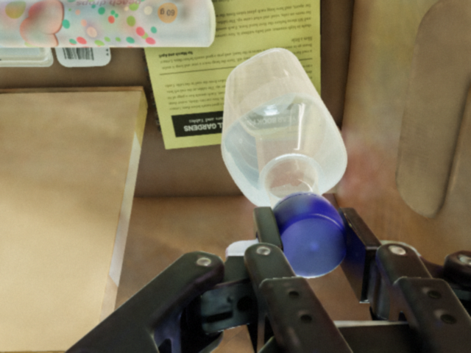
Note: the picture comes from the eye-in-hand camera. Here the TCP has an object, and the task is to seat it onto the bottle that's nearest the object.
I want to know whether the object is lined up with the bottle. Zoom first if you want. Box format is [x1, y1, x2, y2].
[230, 150, 380, 300]
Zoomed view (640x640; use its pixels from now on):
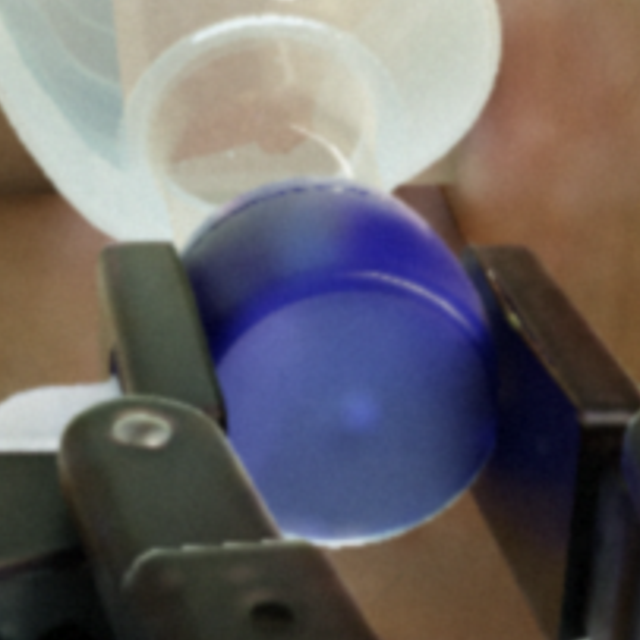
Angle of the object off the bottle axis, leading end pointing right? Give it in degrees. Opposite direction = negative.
-2
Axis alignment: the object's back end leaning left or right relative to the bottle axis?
Right
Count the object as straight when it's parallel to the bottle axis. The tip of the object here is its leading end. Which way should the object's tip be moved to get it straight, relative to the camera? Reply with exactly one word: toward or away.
toward
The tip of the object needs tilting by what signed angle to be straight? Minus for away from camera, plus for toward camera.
+7°
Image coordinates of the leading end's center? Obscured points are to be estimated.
[305, 302]
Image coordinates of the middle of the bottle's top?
[282, 231]
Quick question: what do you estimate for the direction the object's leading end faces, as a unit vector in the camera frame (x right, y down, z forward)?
[-0.01, -0.37, 0.93]
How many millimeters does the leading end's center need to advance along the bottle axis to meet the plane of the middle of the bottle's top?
13.4 mm
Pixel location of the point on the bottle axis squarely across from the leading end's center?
[300, 304]
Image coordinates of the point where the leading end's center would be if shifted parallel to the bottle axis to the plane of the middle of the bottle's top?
[287, 229]
